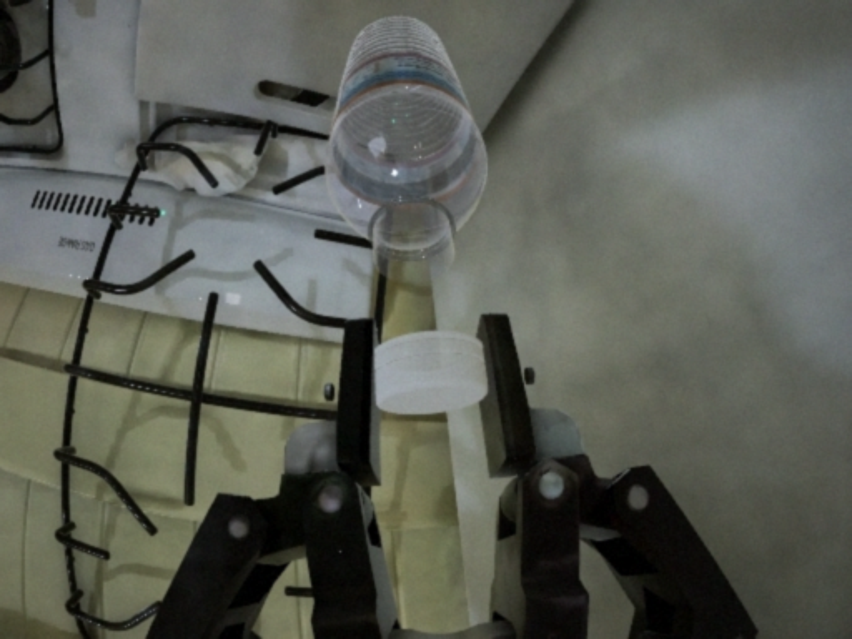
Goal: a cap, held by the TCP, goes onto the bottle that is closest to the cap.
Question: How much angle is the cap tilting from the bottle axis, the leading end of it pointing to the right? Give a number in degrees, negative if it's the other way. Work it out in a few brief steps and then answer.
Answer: Leading end at [426, 354]
10 mm back along its center line: [430, 392]
If it were straight, that would be at [430, 391]
The difference has a component of 0.2 px to the right
At about 4.13 px/mm, that's 0.2 / 4.13 = 0.0 mm
Its rear end leans asin(0.0 / 10) = 0° that way
Final answer: 0
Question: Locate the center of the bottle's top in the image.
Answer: [412, 233]
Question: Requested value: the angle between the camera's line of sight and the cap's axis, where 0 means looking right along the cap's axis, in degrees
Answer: 69
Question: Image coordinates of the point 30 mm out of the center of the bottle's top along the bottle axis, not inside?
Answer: [419, 311]
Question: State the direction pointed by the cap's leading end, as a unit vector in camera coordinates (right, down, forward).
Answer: [-0.10, -0.89, 0.45]
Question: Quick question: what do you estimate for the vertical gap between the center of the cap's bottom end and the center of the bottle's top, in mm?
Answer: 43.4
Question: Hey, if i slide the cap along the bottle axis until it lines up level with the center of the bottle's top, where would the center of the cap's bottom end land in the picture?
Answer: [414, 232]
